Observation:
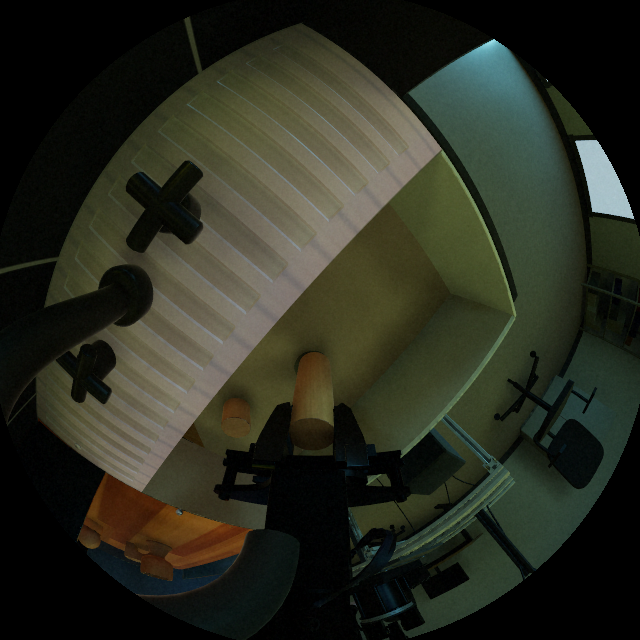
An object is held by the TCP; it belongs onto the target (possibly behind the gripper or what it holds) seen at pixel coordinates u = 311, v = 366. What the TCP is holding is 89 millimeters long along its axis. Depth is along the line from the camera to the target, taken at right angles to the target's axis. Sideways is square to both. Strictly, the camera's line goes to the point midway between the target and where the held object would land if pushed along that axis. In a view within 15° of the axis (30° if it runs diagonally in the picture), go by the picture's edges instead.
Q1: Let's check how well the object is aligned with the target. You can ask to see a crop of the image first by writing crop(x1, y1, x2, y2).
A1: crop(250, 300, 390, 440)
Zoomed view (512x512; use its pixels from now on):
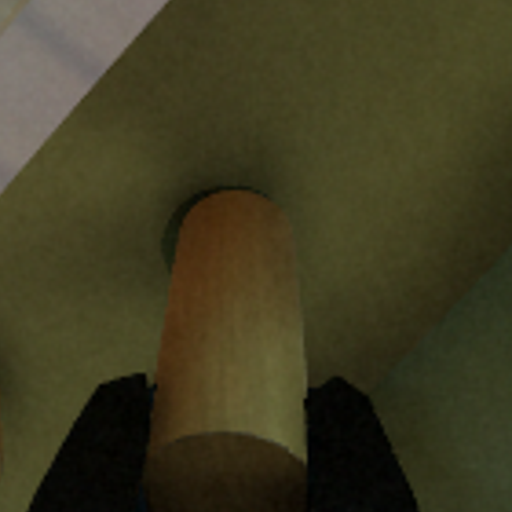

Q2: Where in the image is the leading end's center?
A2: (236, 241)

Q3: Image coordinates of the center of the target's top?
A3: (224, 242)

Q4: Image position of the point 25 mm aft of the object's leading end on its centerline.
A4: (234, 293)

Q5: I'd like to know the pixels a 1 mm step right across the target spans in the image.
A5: 3.7

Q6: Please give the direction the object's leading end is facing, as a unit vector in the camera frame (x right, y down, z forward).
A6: [0.00, -0.29, 0.96]

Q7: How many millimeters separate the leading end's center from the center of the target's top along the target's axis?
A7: 10.8 mm

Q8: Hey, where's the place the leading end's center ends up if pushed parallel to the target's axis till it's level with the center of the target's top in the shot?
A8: (226, 221)

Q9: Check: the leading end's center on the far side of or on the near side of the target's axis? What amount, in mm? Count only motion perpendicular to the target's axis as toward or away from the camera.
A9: Near side, 5.8 mm

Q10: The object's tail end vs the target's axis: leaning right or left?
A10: Left

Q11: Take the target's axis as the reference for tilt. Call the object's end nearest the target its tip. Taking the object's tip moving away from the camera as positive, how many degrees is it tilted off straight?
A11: 7°

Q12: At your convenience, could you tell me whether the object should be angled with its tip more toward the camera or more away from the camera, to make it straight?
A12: Toward
